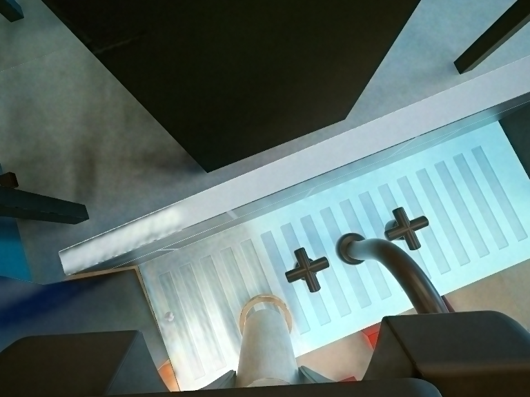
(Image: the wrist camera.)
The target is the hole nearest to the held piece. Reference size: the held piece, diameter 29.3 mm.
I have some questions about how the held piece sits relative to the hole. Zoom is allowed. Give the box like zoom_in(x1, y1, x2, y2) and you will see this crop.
zoom_in(210, 257, 350, 397)
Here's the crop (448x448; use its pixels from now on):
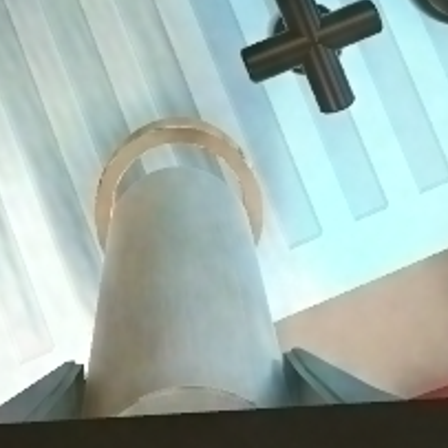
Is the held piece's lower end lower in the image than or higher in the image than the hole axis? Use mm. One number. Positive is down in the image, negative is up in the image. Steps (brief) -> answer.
Leading end at (179, 237), hole at (179, 213)
Gap along the axis ≈ 36.2 mm
Pushed straight in, it lands at (178, 198)
Its miss has a component of 15.5 px up in the image
Scale that way ≈ 4.37 px/mm
Offset = 15.5 / 4.37 = 3.5 mm
Answer: -3.5
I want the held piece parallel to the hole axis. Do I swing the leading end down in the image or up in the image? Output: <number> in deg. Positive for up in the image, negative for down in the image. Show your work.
Leading end at (179, 237)
50 mm back along its center line: (184, 356)
If it were straight, that would be at (180, 322)
The difference has a component of 34.8 px down in the image
At about 6.82 px/mm, that's 34.8 / 6.82 = 5.1 mm
Its tail end leans asin(5.1 / 50) = 6° that way, so its leading end points up in the image
Answer: -6
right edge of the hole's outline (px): (247, 213)
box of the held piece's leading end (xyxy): [107, 165, 250, 310]
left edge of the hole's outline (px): (110, 213)
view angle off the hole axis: 13°
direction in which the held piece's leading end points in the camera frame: [-0.01, 0.05, 1.00]
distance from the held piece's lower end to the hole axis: 3.6 mm
